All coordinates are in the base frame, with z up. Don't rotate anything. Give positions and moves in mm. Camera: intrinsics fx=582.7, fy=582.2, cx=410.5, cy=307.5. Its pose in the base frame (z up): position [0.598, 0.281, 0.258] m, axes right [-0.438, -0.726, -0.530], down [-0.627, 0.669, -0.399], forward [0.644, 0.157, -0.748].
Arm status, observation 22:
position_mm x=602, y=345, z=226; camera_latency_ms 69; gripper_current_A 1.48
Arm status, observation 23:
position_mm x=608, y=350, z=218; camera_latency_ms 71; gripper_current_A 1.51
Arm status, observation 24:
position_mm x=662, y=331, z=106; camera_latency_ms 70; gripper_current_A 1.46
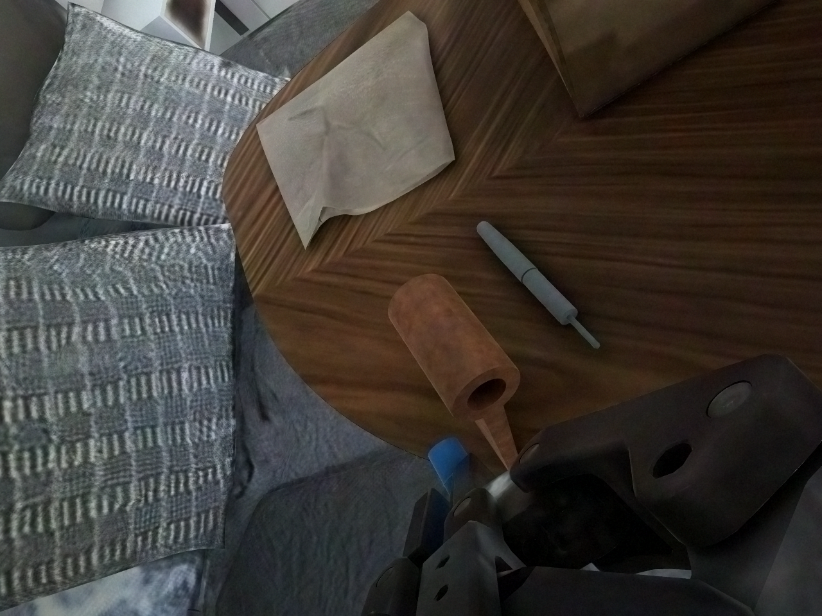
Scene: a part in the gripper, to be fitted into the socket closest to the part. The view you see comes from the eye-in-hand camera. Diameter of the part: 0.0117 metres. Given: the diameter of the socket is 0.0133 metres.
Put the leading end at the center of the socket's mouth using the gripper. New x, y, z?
x=664, y=310, z=109
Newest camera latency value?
70 ms
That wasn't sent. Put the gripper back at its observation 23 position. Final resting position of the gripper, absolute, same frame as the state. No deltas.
x=608, y=350, z=218
